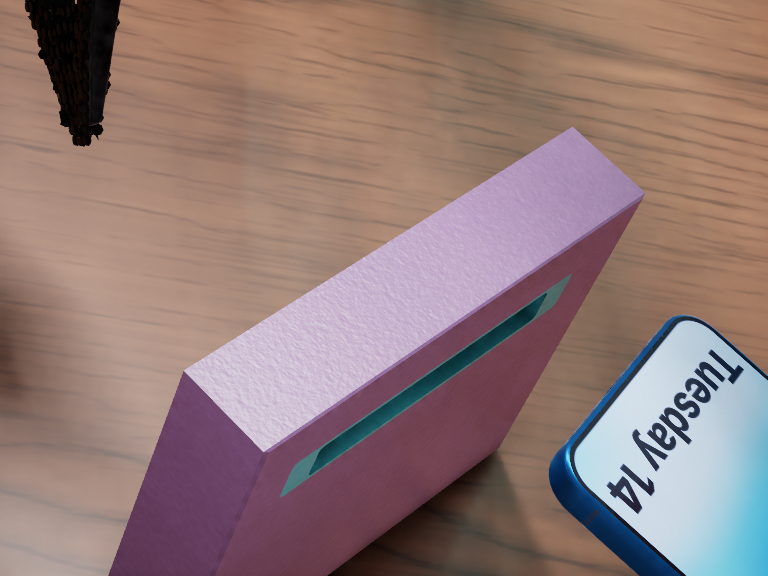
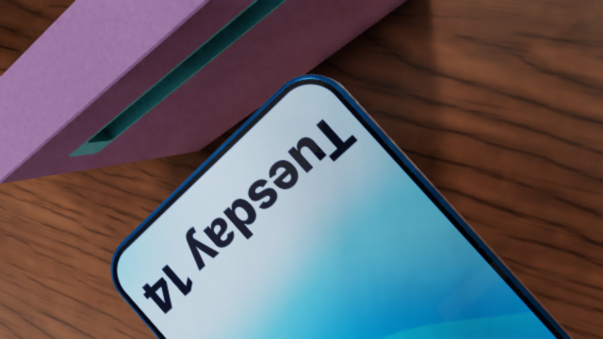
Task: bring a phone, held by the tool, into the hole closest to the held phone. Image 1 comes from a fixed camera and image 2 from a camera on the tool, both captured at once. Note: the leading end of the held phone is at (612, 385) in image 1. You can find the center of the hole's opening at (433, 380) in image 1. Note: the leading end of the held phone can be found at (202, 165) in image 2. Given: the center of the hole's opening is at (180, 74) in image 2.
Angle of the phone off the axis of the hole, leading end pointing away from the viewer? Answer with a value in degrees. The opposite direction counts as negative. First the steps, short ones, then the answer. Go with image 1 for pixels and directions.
If it were straight, the phone would be seen about 79° from end-on
It's seen about 92° from end-on
Its tail end leans 92 - 79 = 13° away from the viewer, so its leading end points toward the viewer
Answer: -13

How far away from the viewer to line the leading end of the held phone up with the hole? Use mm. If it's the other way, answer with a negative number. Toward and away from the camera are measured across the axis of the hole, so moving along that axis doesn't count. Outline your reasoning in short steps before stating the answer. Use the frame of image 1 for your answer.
Image 1: leading end at (612, 385), hole at (433, 380)
Image 2: leading end at (202, 165), hole at (180, 74)
Let g be the gap along the axis, d the offset away from image 1's camera, and s the offset downward in image 1
s ≈ -27.3 mm
In image 1 it looks 28.9 mm out along the axis: 0.97 g + 0.24 d + 0.01 s = 28.9
In image 2 it looks -6.1 mm across the axis (right is positive): 0.94 d - 0.34 s = -6.1
Solving: g = 34.1 mm, d = -16.4 mm
Answer: 16.4

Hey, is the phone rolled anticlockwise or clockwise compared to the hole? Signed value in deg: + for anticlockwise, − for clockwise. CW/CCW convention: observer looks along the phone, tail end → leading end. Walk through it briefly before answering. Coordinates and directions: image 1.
Across its leading end, its midline runs from (603, 394) to (621, 375)
Matched to the hole, that would run from (604, 392) to (620, 377)
So it's rolled about 11° clockwise
Answer: -11
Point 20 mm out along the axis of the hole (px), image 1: (493, 439)
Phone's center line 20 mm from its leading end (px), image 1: (680, 446)
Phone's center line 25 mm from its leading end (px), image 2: (270, 243)
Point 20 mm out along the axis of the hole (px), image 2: (211, 131)
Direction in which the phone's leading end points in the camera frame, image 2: [-0.67, -0.74, 0.04]
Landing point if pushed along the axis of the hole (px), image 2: (136, 47)
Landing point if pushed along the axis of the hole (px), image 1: (503, 281)
